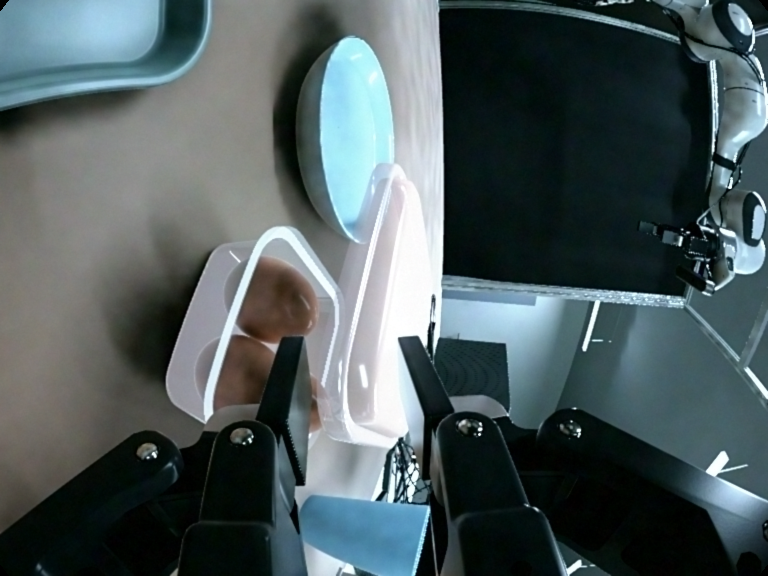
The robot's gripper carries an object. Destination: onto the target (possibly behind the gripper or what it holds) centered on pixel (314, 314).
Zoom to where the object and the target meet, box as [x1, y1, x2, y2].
[160, 70, 600, 510]
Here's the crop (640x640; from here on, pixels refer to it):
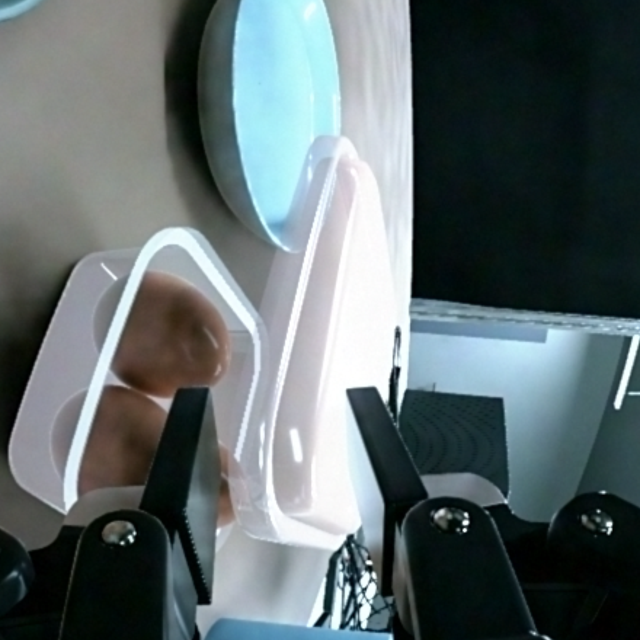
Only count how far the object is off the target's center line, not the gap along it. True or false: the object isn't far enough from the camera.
True
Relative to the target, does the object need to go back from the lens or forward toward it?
Back from the lens, 3 mm.
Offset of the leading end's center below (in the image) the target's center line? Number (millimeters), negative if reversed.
-1
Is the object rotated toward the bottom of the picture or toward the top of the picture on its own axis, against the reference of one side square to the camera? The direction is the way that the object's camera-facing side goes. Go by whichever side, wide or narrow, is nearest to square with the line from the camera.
Up
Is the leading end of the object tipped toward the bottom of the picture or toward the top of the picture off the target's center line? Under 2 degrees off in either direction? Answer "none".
none
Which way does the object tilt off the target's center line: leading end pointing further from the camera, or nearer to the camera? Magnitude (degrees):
0 degrees
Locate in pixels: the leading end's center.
(327, 365)
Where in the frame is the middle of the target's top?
(225, 355)
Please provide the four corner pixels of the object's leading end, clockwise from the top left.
(323, 99), (372, 307), (329, 552), (203, 525)
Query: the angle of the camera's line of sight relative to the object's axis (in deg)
76
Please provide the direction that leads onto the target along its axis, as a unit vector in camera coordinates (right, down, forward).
[-0.96, -0.08, 0.26]
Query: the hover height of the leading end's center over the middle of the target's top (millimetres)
33
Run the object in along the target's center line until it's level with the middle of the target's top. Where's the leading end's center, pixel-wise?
(221, 353)
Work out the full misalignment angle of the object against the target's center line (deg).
1
